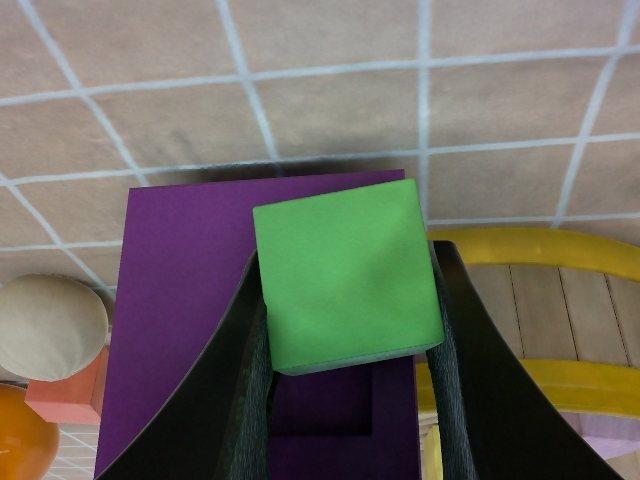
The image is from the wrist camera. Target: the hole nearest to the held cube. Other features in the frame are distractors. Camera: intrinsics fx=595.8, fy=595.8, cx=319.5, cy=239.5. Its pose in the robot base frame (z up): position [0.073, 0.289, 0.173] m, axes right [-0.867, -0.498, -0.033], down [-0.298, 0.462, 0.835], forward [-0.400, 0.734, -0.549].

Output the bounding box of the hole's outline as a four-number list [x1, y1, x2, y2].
[228, 293, 375, 437]
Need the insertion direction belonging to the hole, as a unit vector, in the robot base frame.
[-0.60, 0.76, -0.22]
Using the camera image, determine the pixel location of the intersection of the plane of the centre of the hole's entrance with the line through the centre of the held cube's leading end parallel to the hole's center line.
(352, 303)
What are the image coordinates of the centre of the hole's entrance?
(301, 363)
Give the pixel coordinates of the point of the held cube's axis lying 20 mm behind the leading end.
(348, 283)
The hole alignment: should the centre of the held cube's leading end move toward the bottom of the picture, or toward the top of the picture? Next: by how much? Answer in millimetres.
15.4 mm down
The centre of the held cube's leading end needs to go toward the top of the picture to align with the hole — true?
no
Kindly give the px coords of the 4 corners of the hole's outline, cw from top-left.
(235, 299), (371, 293), (375, 436), (228, 437)
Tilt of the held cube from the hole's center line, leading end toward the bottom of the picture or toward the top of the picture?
up
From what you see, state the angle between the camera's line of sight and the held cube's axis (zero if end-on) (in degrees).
9
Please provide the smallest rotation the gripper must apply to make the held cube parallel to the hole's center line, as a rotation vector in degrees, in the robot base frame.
[4, 5, 5]
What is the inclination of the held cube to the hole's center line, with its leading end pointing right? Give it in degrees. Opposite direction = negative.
-5
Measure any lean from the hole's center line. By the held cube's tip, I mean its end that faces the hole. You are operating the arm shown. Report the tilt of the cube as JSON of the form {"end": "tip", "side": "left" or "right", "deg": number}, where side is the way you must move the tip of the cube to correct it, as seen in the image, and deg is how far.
{"end": "tip", "side": "right", "deg": 5}
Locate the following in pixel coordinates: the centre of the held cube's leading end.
(349, 297)
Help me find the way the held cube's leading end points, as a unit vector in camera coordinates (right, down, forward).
[0.06, 0.25, 0.97]
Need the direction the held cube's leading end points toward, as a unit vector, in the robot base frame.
[-0.51, 0.79, -0.32]
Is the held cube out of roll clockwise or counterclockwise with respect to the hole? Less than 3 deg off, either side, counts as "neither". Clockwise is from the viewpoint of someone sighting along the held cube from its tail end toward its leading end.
counterclockwise
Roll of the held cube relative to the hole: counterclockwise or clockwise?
counterclockwise
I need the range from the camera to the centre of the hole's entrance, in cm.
15.7 cm
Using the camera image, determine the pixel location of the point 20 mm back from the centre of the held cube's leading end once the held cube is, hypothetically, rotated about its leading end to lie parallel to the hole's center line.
(340, 274)
